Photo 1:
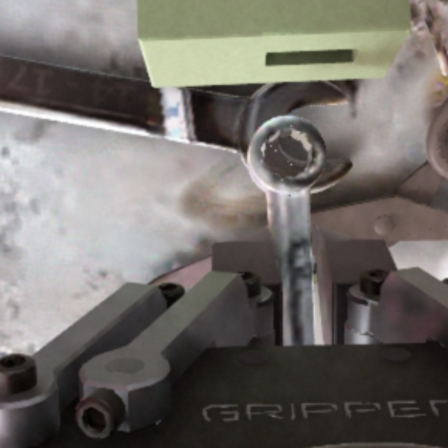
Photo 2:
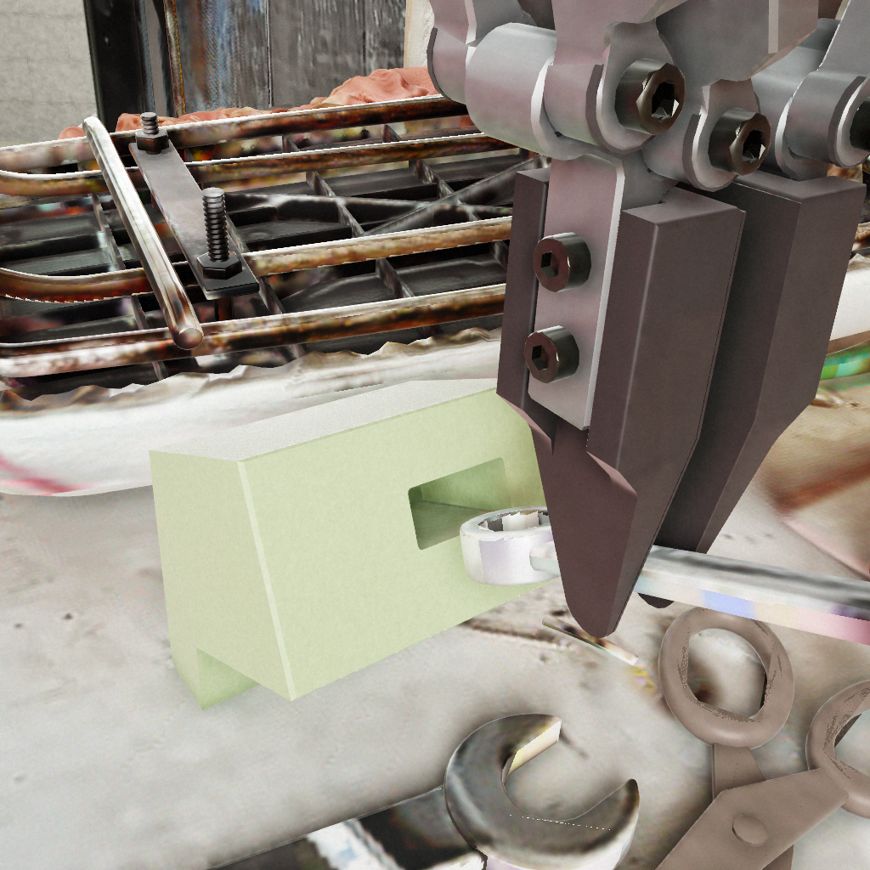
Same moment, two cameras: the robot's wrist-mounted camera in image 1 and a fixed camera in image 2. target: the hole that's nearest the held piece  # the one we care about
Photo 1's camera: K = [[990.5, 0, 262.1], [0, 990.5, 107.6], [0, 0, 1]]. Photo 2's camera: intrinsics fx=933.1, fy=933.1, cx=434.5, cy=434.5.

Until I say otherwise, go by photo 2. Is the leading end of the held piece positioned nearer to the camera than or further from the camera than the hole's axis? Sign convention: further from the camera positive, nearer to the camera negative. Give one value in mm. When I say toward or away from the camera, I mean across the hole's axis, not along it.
-5.2
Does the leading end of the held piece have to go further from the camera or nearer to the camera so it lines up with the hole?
Further
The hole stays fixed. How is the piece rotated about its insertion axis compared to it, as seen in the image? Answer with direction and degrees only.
clockwise 3 degrees
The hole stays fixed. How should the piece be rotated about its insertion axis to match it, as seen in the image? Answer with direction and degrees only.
counterclockwise 3 degrees
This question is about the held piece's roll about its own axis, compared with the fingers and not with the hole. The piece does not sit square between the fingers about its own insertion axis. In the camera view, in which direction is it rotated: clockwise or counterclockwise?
Clockwise
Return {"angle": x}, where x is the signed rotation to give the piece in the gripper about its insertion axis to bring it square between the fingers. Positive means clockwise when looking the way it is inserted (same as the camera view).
{"angle": -3}
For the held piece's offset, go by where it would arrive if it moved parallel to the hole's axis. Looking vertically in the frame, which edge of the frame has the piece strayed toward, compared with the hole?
The bottom edge
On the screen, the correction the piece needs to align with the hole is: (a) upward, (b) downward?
(a) upward
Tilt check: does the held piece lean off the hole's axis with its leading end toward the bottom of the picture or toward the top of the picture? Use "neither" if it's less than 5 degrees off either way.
neither
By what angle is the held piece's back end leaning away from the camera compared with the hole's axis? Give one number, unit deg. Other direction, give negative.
0
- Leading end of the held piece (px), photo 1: (285, 118)
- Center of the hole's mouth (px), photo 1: (311, 57)
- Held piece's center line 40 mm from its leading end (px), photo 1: (295, 291)
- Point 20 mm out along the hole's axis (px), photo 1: (316, 140)
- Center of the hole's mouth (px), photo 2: (462, 502)
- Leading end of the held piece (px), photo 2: (484, 536)
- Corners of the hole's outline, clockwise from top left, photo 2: (406, 489), (502, 456), (513, 514), (418, 551)
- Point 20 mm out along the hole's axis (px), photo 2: (538, 513)
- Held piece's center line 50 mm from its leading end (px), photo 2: (751, 585)
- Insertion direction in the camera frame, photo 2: [-0.58, -0.03, 0.81]
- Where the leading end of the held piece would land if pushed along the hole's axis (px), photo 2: (433, 527)
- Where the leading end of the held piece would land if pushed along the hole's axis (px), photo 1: (281, 61)
